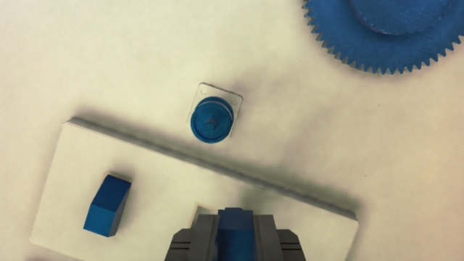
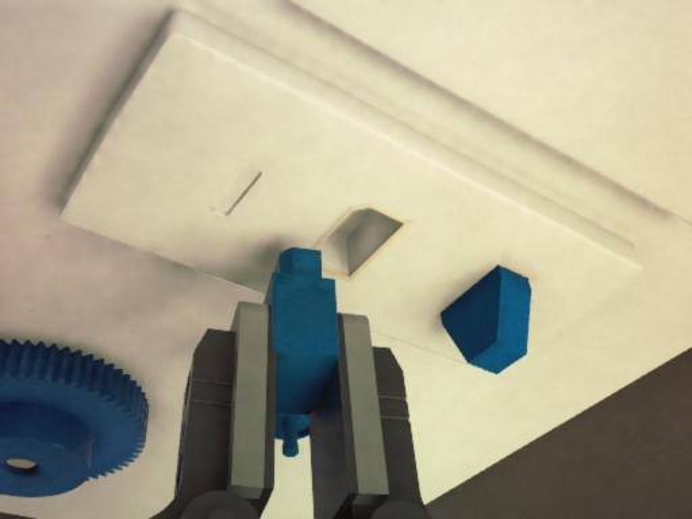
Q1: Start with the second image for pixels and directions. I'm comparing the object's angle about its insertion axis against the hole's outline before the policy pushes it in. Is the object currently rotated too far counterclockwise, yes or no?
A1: Yes.
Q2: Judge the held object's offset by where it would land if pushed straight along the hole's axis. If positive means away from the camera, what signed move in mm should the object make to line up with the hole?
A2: -1.1 mm
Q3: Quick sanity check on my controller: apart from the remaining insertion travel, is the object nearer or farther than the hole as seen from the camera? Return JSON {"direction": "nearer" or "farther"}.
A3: {"direction": "farther"}
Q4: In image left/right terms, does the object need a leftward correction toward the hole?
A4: No
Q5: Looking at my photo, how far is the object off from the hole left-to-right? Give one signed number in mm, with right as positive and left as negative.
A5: -12.9 mm
